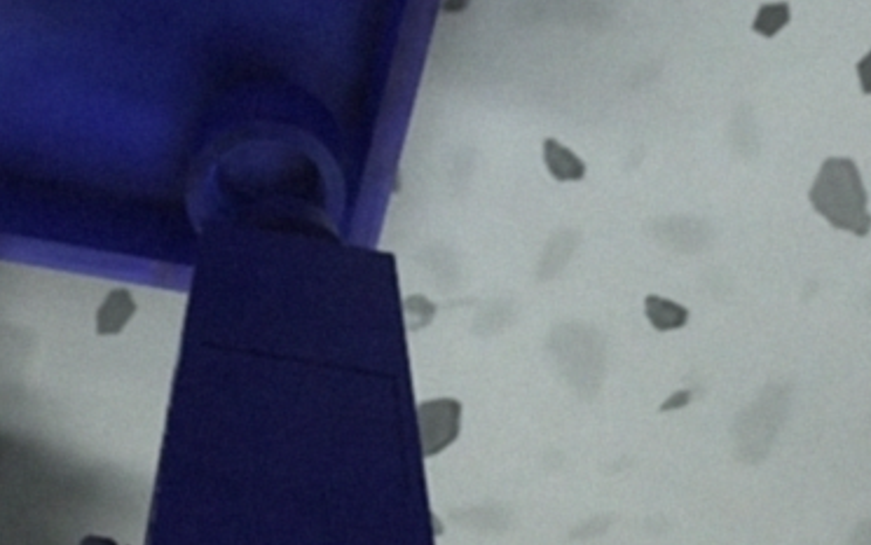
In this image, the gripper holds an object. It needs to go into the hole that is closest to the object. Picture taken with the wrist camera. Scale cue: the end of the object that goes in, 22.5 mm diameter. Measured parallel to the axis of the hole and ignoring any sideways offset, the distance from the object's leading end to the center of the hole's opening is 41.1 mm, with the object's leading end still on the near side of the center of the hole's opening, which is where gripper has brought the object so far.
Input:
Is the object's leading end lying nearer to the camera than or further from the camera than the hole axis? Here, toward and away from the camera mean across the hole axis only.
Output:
Nearer

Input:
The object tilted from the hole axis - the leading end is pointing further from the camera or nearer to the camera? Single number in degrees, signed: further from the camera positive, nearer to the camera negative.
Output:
1
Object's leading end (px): (282, 249)
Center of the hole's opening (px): (265, 196)
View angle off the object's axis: 26°
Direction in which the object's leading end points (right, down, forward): [-0.04, -0.46, 0.89]
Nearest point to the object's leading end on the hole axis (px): (260, 292)
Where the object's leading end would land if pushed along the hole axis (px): (284, 157)
